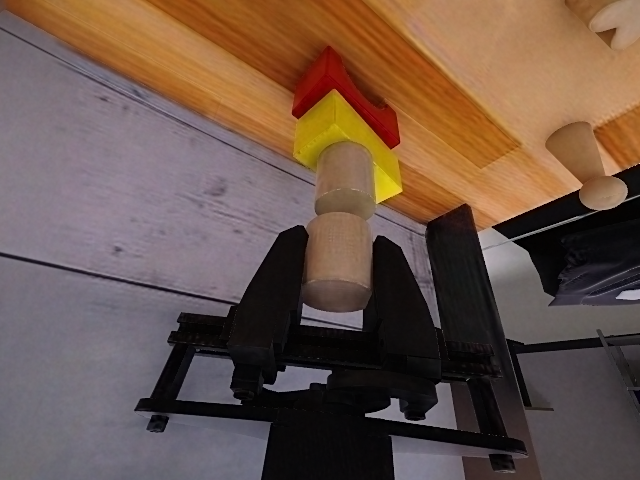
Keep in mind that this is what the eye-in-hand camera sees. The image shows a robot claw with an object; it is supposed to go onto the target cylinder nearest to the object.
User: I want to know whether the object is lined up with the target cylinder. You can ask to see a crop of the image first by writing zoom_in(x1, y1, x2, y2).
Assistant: zoom_in(270, 140, 480, 350)
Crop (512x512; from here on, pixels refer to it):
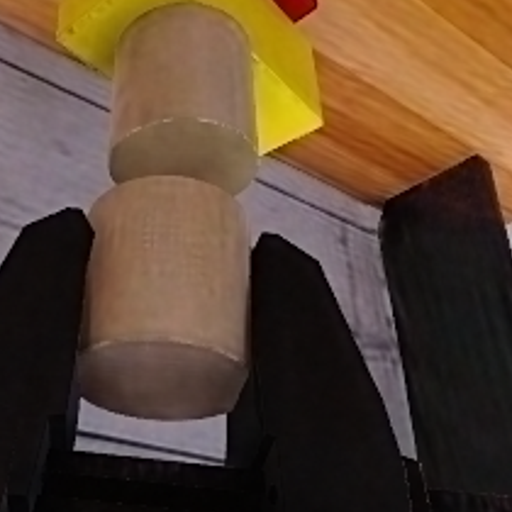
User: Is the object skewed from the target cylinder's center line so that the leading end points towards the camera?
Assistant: no
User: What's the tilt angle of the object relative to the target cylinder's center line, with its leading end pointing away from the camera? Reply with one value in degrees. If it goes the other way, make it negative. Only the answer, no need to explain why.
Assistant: 6
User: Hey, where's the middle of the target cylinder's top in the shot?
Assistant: [182, 169]
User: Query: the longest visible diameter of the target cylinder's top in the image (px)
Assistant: 152
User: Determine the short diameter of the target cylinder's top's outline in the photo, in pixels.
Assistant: 91
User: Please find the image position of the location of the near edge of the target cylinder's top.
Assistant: [183, 118]
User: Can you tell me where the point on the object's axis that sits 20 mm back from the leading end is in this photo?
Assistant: [162, 327]
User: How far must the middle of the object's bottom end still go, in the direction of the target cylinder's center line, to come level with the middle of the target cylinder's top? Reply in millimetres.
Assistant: 13.1 mm
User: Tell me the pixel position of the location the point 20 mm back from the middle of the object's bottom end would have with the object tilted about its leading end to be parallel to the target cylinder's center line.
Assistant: [166, 333]
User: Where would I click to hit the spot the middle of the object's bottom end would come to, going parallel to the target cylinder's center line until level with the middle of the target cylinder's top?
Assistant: [168, 169]
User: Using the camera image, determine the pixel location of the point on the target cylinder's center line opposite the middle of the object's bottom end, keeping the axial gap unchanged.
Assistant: [183, 229]
